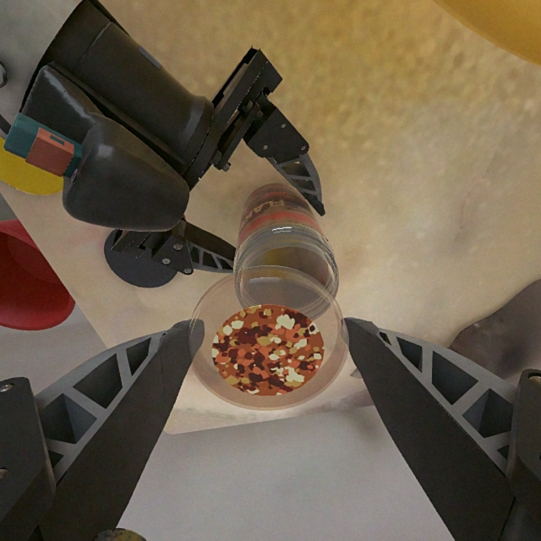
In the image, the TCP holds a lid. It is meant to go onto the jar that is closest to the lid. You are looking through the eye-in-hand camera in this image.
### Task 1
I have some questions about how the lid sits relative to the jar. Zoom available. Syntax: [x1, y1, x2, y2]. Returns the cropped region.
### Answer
[140, 170, 390, 420]
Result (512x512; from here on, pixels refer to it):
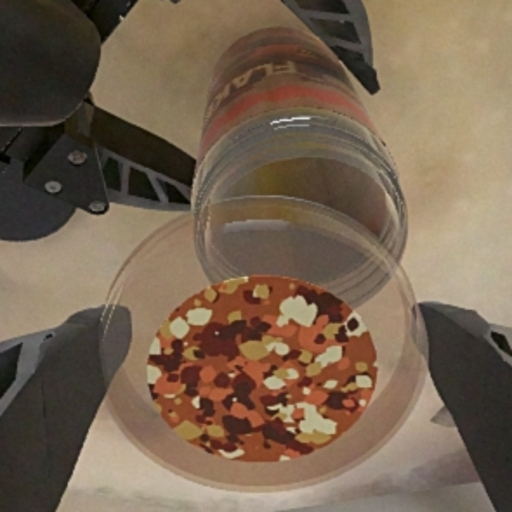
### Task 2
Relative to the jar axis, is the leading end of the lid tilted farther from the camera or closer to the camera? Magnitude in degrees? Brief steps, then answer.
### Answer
If it were straight, the lid would be seen about 44° from end-on
It's seen about 36° from end-on
Its rear end leans 44 - 36 = 8° closer to the camera, so its leading end points farther from the camera
Final answer: Farther, 8 deg
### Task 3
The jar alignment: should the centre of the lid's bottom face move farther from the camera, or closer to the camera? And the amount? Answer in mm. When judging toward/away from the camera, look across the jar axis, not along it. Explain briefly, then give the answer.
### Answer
Leading end at (261, 338), jar at (302, 246)
Gap along the axis ≈ 38.1 mm
Pushed straight on, it lands at (257, 238)
Its miss has a component of 12.4 px closer to the camera
Scale that way ≈ 3.03 px/mm
Offset = 12.4 / 3.03 = 4.1 mm
Final answer: Farther, 4.1 mm
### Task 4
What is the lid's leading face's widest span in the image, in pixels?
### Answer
313 px
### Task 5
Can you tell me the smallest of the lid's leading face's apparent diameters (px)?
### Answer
261 px
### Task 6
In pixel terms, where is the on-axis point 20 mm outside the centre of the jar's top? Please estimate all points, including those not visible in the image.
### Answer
(310, 292)
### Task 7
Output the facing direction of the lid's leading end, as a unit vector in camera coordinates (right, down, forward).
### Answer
[-0.03, -0.38, 0.92]
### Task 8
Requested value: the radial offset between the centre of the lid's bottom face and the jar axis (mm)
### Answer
12.8 mm
